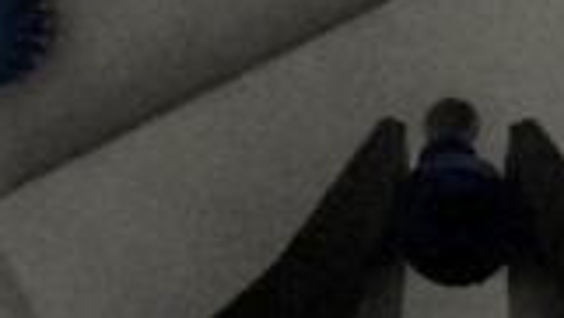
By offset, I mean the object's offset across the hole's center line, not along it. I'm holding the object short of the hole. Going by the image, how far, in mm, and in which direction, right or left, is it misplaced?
2 mm, left
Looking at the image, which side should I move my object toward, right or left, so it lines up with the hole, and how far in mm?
Right, 2 mm
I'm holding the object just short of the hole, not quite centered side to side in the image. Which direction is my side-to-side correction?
Rightward.
